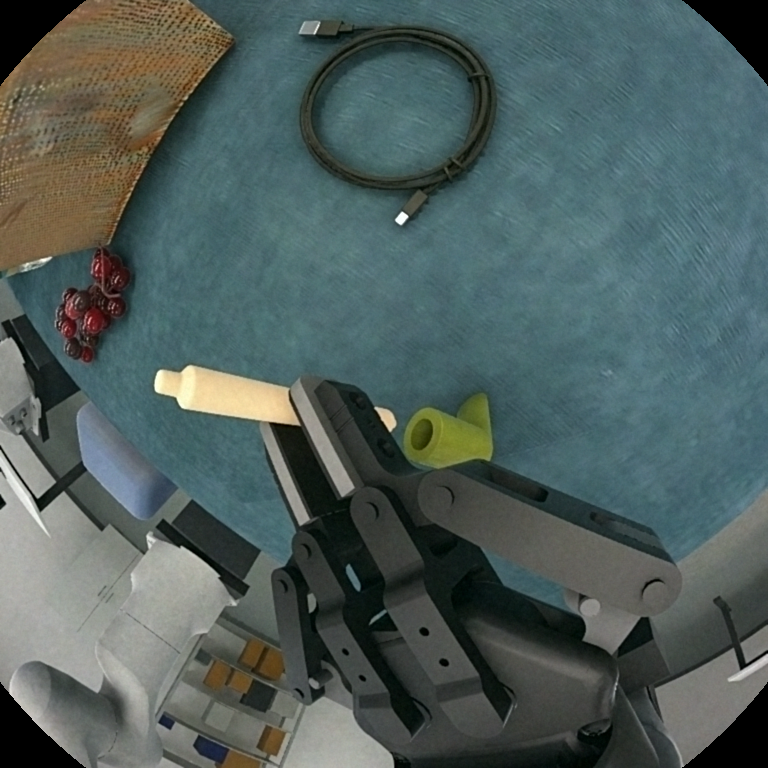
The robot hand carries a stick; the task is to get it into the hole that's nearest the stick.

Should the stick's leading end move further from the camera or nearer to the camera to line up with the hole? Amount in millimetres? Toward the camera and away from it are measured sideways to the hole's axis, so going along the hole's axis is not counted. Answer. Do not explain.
0.1 mm nearer
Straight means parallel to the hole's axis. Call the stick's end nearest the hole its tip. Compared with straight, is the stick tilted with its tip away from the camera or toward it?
It's tilted with its tip away from the camera.
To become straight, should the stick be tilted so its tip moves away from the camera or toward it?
It should be tilted so its tip moves toward the camera.
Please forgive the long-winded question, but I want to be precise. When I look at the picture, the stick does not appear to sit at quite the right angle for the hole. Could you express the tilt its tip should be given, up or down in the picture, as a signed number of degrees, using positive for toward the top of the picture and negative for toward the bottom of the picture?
-6°
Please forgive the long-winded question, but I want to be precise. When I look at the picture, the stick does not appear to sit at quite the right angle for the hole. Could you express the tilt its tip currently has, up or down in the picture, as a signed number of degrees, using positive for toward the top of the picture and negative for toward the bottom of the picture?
+6°
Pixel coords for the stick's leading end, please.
(392, 423)
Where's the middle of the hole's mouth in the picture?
(421, 434)
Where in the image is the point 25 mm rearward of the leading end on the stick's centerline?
(355, 417)
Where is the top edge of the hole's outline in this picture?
(427, 418)
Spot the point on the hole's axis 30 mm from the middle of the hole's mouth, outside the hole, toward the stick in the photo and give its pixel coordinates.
(368, 415)
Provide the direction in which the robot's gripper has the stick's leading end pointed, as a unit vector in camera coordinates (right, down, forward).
[0.58, 0.18, 0.79]
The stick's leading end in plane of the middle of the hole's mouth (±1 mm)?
No
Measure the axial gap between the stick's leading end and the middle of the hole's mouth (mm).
17.0
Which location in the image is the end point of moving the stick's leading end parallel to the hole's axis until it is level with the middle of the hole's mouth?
(421, 433)
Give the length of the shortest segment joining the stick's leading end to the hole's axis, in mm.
0.3
